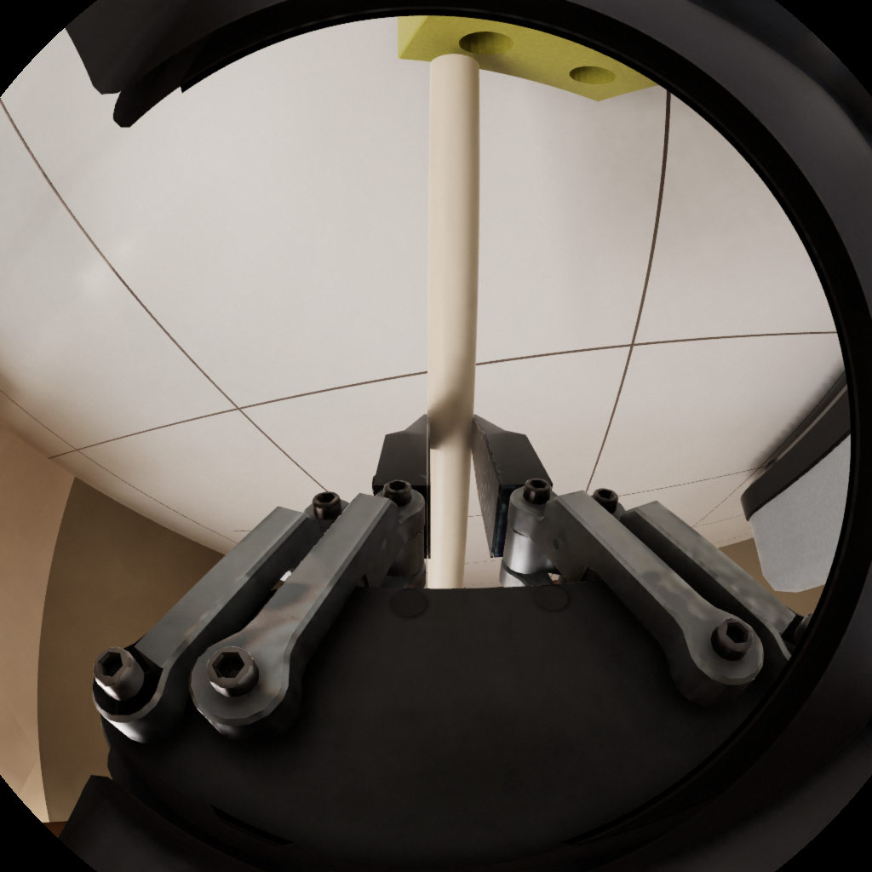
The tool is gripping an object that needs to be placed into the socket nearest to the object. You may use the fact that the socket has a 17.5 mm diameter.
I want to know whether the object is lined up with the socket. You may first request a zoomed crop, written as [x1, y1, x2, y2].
[370, 0, 580, 210]
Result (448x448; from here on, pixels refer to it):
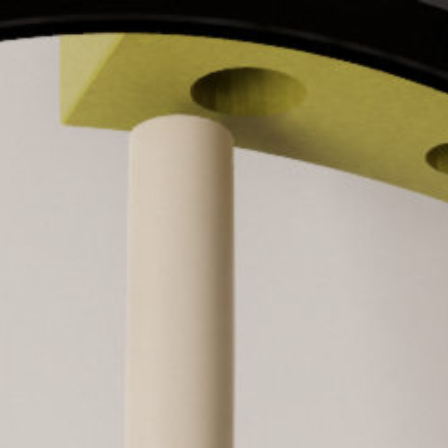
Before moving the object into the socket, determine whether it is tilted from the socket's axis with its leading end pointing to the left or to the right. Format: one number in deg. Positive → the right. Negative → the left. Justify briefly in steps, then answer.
Leading end at (180, 139)
50 mm back along its center line: (179, 420)
If it were straight, that would be at (187, 425)
The difference has a component of 6.6 px to the left
At about 6.82 px/mm, that's 6.6 / 6.82 = 1.0 mm
Its rear end leans asin(1.0 / 50) = 1° that way, so its leading end points to the right
Answer: 1
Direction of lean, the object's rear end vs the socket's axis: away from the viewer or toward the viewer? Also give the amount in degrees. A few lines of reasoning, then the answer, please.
If it were straight, the object would be seen about 63° from end-on
It's seen about 58° from end-on
Its rear end leans 63 - 58 = 5° toward the viewer, so its leading end points away from the viewer
Answer: Toward, 5 degrees
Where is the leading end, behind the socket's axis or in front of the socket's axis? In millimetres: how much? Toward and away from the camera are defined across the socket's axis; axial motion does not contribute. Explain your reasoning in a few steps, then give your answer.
Leading end at (180, 139), socket at (248, 93)
Gap along the axis ≈ 8.6 mm
Pushed straight in, it lands at (179, 97)
Its miss has a component of 4.0 px away from the viewer
Scale that way ≈ 2.77 px/mm
Offset = 4.0 / 2.77 = 1.4 mm
Answer: Behind, 1.4 mm
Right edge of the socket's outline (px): (307, 95)
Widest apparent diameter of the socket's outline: 117 px
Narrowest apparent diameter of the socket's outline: 49 px
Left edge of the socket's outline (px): (189, 93)
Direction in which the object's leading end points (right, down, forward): [0.01, -0.92, -0.40]
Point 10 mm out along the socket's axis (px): (251, 142)
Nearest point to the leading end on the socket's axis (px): (250, 135)
